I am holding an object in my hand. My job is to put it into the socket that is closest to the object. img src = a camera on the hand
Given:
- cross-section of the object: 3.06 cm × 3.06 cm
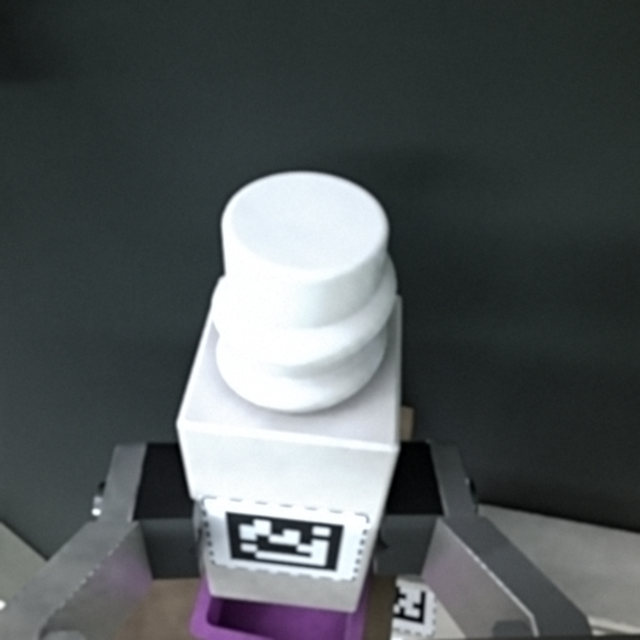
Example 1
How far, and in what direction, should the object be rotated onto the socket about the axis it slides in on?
5 degrees clockwise
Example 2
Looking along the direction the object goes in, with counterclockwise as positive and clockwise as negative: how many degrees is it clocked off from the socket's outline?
5°
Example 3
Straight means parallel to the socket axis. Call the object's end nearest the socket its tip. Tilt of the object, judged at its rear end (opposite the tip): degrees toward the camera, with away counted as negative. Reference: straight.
-2°
